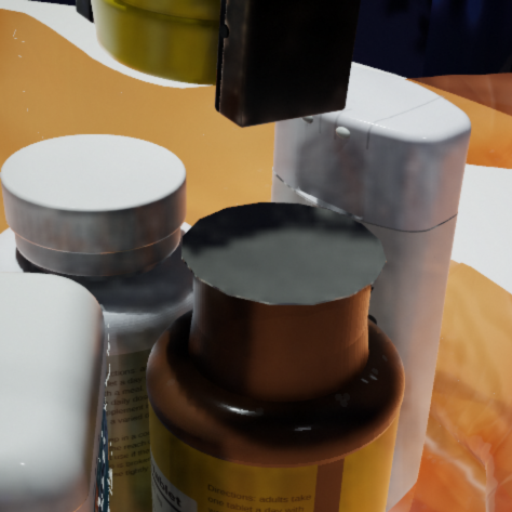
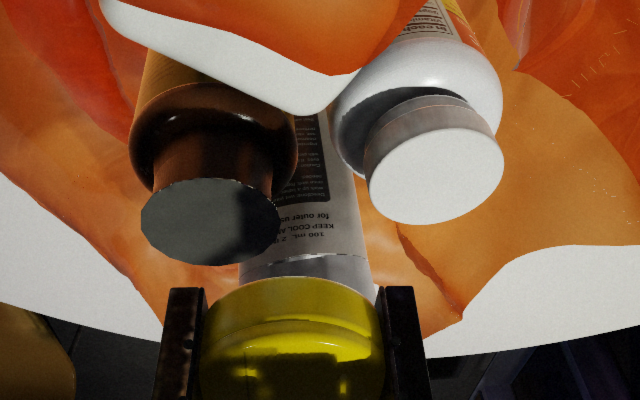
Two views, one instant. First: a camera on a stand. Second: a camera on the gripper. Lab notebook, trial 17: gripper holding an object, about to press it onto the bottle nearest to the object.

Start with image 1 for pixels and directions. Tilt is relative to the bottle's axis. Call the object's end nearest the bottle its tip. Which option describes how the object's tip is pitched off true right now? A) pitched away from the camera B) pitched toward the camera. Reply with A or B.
A

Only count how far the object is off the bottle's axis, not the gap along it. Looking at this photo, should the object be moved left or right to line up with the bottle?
It should be moved right.

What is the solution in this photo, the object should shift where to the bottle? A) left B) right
B

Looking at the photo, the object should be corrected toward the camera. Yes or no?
Yes
